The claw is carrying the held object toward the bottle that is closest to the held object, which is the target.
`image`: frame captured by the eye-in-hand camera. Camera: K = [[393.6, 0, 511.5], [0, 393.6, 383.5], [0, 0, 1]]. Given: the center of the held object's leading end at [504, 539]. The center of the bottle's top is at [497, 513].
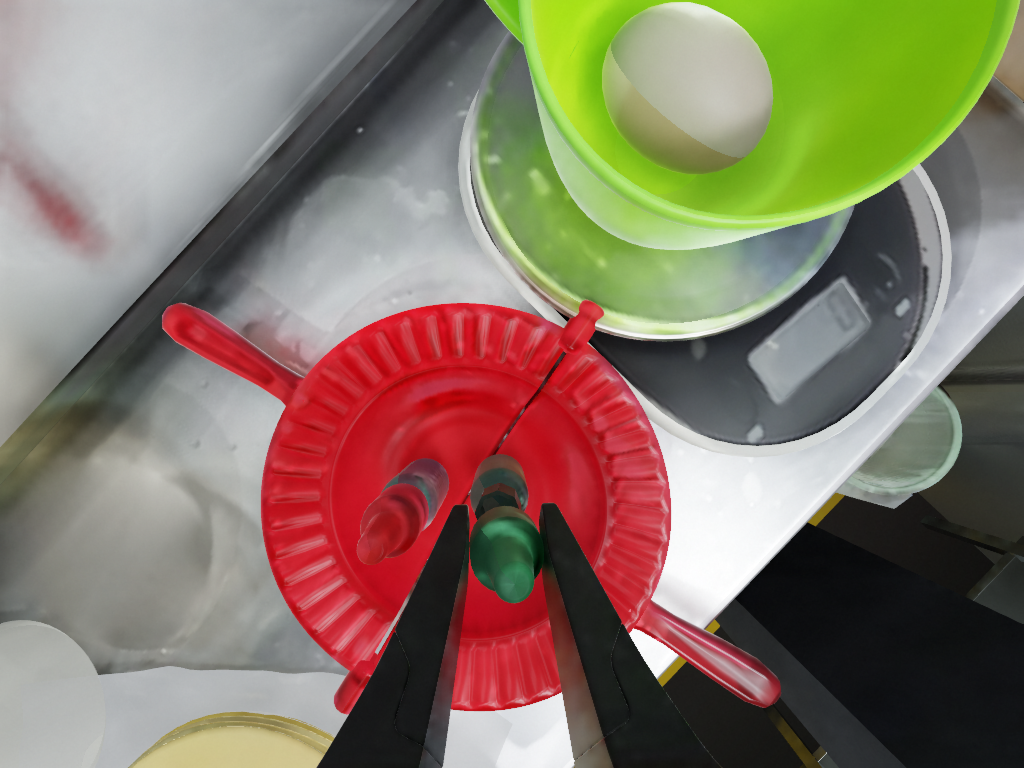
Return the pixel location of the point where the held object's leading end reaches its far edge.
[499, 575]

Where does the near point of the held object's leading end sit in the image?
[508, 504]

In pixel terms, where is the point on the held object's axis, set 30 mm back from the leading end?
[507, 581]

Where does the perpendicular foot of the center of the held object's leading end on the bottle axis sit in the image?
[494, 533]

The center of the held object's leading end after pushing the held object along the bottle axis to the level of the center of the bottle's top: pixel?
[506, 518]

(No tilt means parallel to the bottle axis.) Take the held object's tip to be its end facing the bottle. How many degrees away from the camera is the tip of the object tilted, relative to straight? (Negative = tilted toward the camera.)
5°

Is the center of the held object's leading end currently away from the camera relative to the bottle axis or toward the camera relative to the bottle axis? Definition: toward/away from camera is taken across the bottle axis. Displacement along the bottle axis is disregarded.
away

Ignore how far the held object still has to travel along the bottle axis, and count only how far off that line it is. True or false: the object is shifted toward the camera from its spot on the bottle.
False

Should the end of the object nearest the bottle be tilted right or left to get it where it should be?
right

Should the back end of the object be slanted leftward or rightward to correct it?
It should be slanted leftward.
